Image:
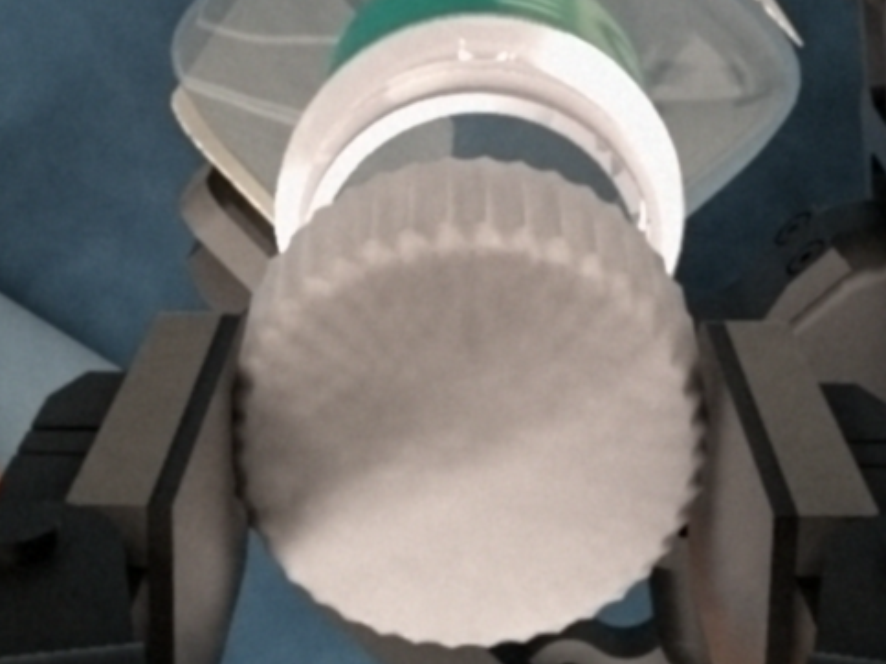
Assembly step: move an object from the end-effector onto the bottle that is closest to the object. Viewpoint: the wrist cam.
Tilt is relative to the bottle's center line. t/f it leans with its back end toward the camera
false
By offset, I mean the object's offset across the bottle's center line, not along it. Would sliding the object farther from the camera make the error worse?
Yes
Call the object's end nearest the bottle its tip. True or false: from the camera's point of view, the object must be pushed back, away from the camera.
False
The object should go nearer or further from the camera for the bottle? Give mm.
Nearer, 5 mm.
